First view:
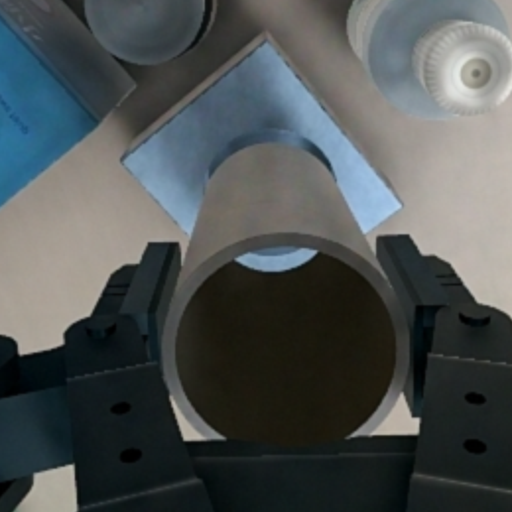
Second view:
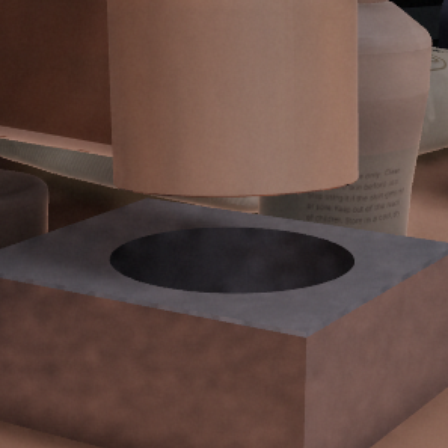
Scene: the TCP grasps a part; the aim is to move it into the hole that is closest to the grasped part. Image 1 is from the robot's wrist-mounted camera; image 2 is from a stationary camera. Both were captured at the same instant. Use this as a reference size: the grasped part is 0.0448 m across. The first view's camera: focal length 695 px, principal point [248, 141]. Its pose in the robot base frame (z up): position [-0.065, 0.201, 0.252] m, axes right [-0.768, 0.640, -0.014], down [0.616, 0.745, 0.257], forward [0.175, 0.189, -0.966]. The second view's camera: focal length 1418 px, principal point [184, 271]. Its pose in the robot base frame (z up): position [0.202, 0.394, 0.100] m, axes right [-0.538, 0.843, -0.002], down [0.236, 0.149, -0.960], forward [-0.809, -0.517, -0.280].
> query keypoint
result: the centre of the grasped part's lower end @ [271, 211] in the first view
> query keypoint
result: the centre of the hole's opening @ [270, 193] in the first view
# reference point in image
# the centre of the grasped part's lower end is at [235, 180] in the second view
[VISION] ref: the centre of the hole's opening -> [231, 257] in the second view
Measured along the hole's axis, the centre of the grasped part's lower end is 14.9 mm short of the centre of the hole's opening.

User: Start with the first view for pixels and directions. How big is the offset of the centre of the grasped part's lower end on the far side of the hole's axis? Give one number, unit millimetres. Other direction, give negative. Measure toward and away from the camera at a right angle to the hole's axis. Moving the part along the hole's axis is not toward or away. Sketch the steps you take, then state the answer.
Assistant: The first view: leading end at [271, 211], hole at [270, 193]
The second view: leading end at [235, 180], hole at [231, 257]
Let g be the gap along the axis, d the offset away from the first view's camera, and s the offset to the right in the first view
s ≈ 0.3 mm
In the first view it looks 5.7 mm out along the axis: 0.33 g + 0.94 d = 5.7
In the second view it looks 14.1 mm out along the axis: 0.96 g - 0.25 d + 0.11 s = 14.1
Solving: g = 14.9 mm, d = 0.8 mm
Answer: 0.8
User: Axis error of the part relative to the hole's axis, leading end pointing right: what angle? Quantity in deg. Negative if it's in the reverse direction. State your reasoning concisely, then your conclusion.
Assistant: Leading end at [271, 211]
50 mm back along its center line: [277, 264]
If it were straight, that would be at [275, 282]
The difference has a component of 2.2 px right
At about 4.02 px/mm, that's 2.2 / 4.02 = 0.5 mm
Its back end leans asin(0.5 / 50) = 1° that way, so its leading end points left
Answer: -1
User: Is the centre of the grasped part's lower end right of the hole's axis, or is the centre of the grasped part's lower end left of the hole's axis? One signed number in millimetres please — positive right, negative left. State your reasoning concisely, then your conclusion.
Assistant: Leading end at [271, 211], hole at [270, 193]
Gap along the axis ≈ 14.9 mm
Pushed straight in, it lands at [271, 196]
Its miss has a component of 0.8 px right
Scale that way ≈ 2.95 px/mm
Offset = 0.8 / 2.95 = 0.3 mm
Answer: 0.3
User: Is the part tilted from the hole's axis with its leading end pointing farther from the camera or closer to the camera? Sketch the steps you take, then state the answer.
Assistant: Leading end at [271, 211]
50 mm back along its center line: [277, 264]
If it were straight, that would be at [275, 282]
The difference has a component of 18.1 px closer to the camera
At about 3.69 px/mm, that's 18.1 / 3.69 = 4.9 mm
Its back end leans asin(4.9 / 50) = 6° that way, so its leading end points farther from the camera
Answer: Farther
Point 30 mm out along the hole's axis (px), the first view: [271, 227]
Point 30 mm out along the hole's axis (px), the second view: [233, 98]
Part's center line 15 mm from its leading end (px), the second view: [233, 98]
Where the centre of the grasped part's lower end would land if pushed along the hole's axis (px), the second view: [234, 258]
